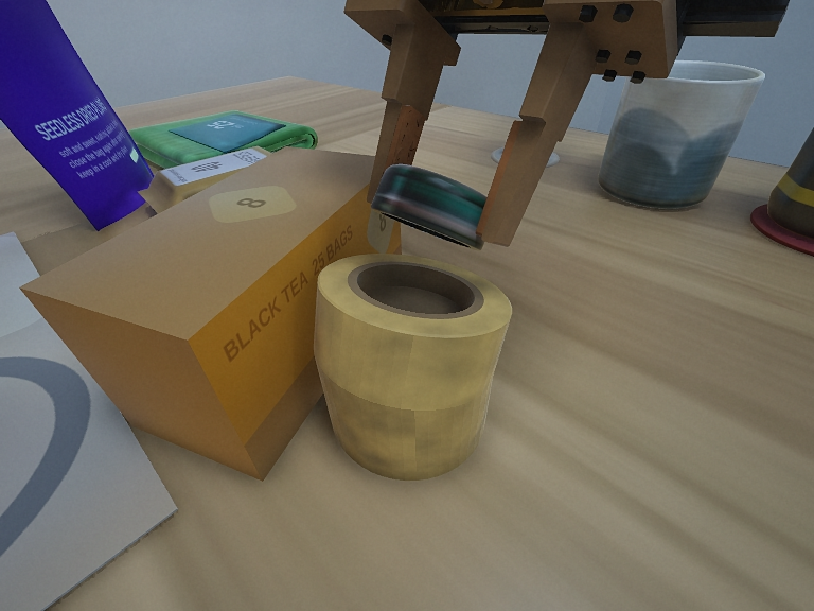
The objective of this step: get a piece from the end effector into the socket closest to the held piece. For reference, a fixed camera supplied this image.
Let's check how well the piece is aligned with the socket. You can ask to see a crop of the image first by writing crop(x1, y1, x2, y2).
crop(340, 180, 530, 370)
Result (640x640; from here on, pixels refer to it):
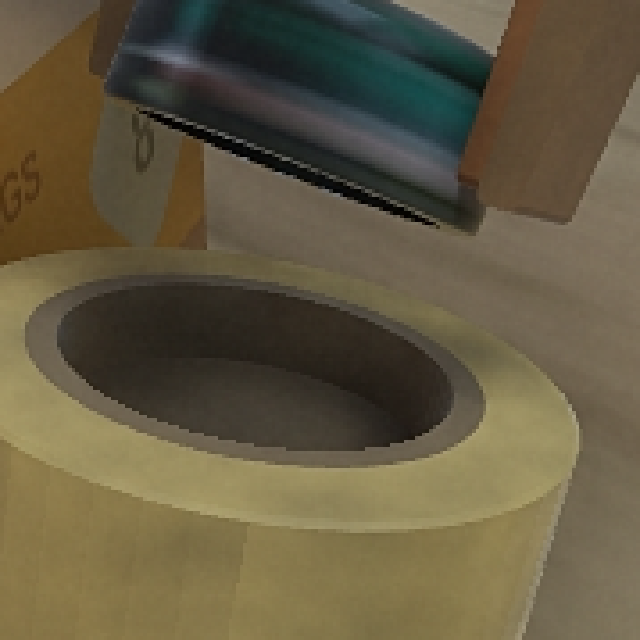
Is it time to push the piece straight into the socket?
No. Swing the piece's back end 11 deg left and 17 deg closer to the camera, pivoting on its leading end. Then guide it straight in.
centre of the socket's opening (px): (256, 356)
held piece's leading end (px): (287, 169)
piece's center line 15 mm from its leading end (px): (341, 29)
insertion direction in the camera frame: [-0.15, 0.89, 0.43]
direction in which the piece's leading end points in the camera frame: [-0.36, 0.92, 0.15]
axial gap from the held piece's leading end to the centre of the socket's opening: 21.0 mm
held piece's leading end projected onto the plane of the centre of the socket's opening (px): (254, 353)
